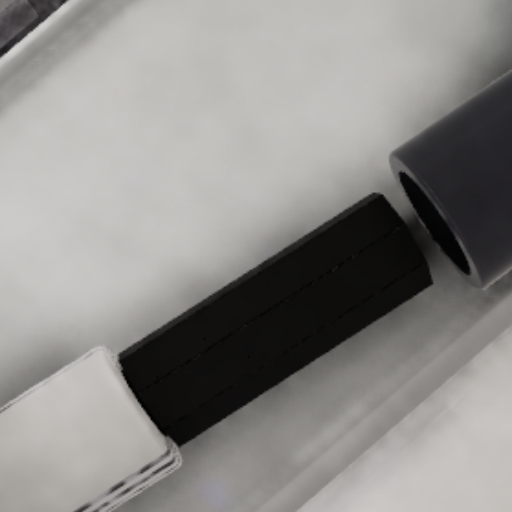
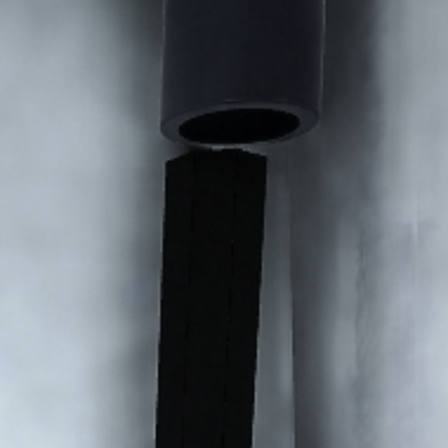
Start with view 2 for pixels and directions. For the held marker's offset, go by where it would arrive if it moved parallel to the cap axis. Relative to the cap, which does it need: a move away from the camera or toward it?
toward
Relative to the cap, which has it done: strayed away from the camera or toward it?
away
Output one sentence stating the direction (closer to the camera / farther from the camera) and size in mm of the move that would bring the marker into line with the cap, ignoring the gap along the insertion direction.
Move it 2.6 mm closer to the camera.
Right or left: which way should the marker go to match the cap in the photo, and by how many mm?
Right, 2.6 mm
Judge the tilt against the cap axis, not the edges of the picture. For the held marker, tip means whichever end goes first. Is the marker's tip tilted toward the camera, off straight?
No.
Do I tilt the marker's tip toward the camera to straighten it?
Yes.
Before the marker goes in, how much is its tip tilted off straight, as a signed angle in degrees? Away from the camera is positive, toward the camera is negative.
+4°
